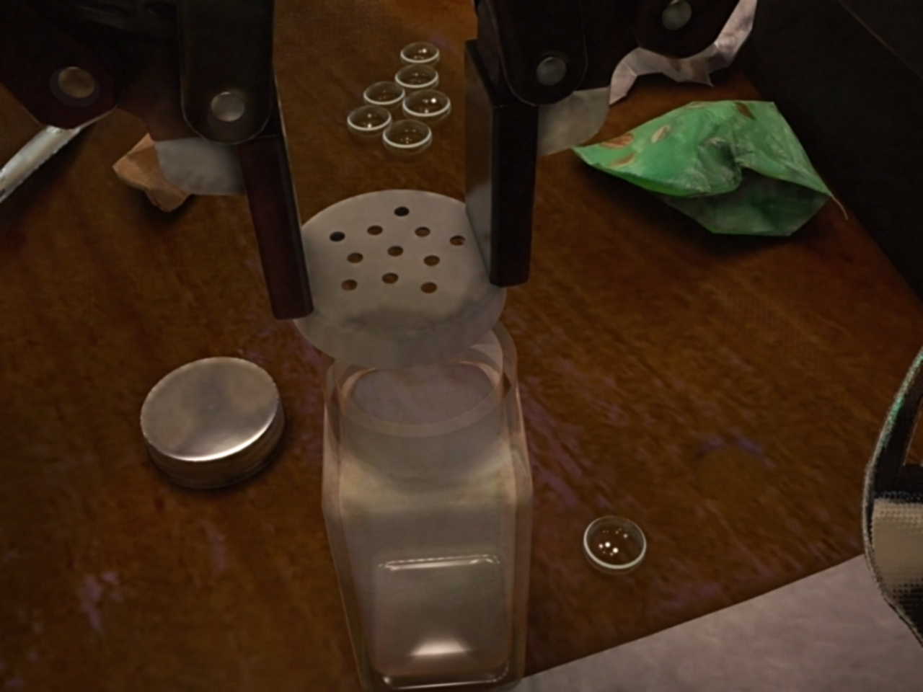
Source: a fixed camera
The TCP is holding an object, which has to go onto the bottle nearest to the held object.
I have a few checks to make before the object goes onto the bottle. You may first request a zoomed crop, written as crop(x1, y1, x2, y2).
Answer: crop(240, 180, 640, 580)
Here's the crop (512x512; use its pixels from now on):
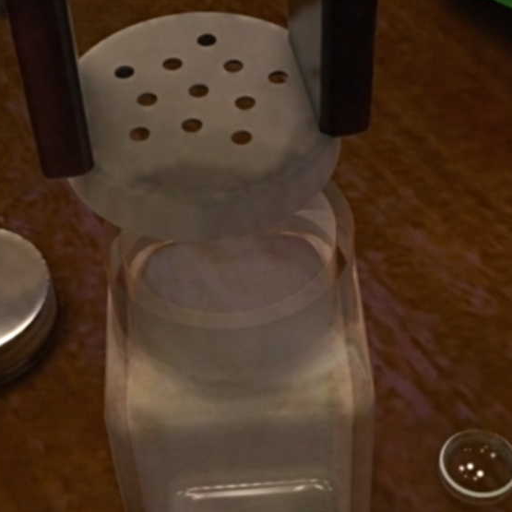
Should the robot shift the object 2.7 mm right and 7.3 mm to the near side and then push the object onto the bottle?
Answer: Yes. It's already straight, so go ahead.
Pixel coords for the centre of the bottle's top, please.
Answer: (228, 229)
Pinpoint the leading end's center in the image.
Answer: (201, 141)
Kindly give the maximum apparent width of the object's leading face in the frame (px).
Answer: 278 px
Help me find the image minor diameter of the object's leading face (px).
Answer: 187 px
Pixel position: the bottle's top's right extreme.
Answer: (354, 218)
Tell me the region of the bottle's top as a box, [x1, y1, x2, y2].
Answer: [102, 144, 354, 328]
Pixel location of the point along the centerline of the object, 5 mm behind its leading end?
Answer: (199, 115)
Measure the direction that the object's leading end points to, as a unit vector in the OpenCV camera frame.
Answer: [0.01, 0.70, 0.71]
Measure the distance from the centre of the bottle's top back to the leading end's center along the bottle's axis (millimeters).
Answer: 11.4 mm
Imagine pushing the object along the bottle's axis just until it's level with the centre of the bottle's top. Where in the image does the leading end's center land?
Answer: (207, 197)
